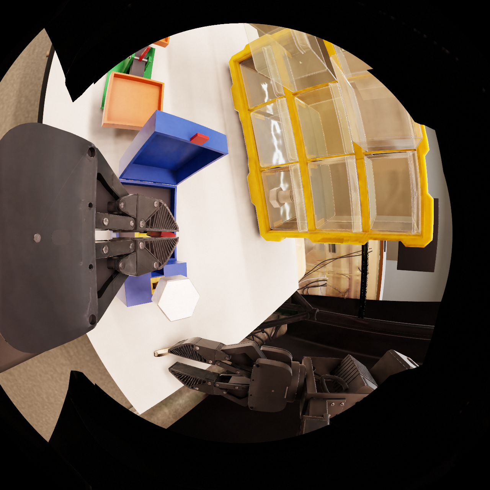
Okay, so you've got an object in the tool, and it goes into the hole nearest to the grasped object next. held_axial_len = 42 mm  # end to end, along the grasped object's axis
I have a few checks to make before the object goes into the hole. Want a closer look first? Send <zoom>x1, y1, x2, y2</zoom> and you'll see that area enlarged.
<zoom>90, 190, 190, 290</zoom>
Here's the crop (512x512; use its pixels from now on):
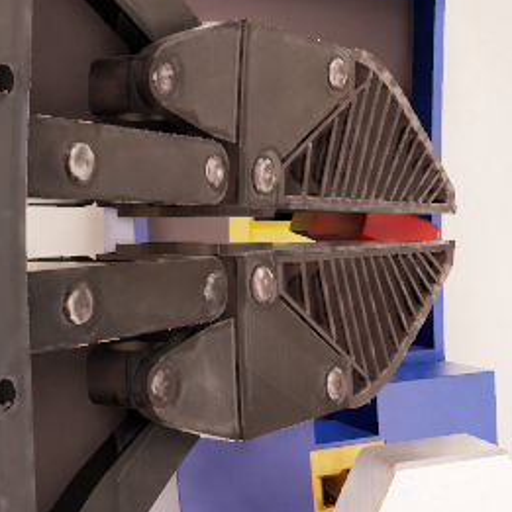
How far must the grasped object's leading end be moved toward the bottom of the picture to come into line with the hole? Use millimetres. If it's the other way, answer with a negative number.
-5
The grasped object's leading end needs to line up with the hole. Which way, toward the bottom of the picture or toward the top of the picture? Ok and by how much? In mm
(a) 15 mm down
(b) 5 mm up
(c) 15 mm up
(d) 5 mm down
b
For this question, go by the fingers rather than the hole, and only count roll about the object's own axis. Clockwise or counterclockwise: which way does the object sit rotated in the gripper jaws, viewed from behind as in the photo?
Clockwise
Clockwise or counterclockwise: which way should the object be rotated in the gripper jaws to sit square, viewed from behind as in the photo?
Counterclockwise
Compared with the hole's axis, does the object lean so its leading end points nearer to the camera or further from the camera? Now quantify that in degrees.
Further, 1°
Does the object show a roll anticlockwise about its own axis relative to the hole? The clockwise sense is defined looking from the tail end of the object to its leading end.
No
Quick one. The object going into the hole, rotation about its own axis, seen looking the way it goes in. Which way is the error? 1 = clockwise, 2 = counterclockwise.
1
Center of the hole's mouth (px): x=281, y=208
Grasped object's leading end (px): x=313, y=229
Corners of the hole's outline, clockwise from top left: x=251, y=191, x=309, y=191, x=309, y=224, x=251, y=226
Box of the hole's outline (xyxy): [251, 191, 309, 226]
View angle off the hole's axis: 22°
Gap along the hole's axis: 19 mm
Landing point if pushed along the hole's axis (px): x=281, y=229
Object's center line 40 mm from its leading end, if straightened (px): x=401, y=230
